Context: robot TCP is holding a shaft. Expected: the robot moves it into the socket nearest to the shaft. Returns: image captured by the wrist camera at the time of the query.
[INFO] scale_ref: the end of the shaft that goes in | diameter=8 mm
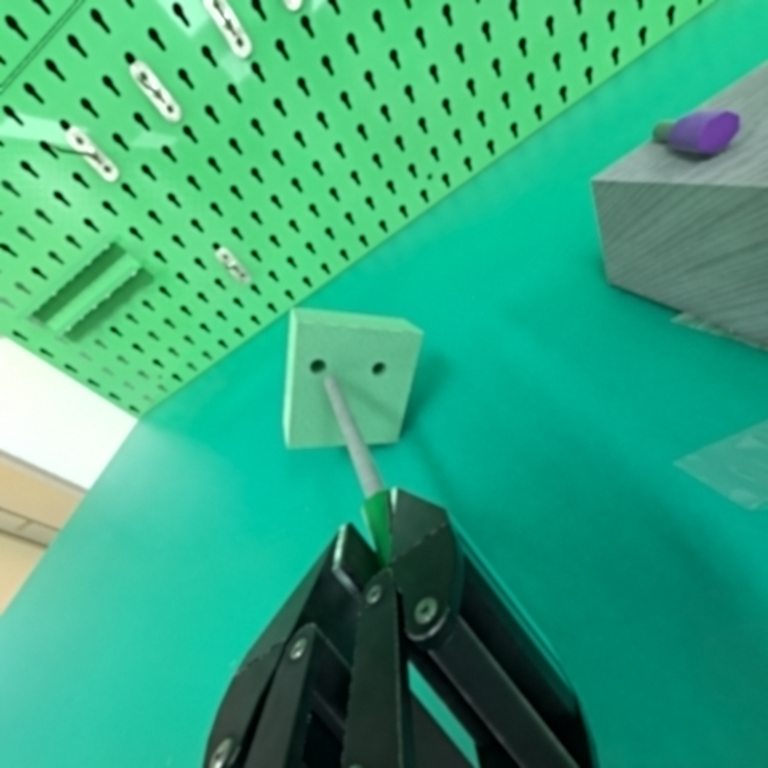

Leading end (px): [329, 378]
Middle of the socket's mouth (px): [318, 366]
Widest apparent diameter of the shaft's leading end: 11 px
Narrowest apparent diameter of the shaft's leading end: 9 px
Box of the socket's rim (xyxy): [309, 359, 326, 374]
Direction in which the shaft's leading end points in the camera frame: [-0.34, -0.52, 0.78]
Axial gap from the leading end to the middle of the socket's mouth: 11.8 mm
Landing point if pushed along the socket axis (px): [326, 370]
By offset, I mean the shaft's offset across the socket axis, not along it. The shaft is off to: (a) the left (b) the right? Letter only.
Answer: b
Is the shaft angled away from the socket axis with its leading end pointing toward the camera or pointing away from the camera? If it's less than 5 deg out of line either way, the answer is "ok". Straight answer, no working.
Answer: Toward
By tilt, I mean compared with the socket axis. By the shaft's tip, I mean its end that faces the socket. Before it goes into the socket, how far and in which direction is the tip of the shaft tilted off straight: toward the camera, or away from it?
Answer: 6° toward the camera
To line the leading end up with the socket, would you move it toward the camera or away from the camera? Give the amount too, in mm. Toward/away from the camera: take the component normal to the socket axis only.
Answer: Toward, 4.5 mm
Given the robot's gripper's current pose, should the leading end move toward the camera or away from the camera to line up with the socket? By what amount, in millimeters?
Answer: Toward, 4.5 mm
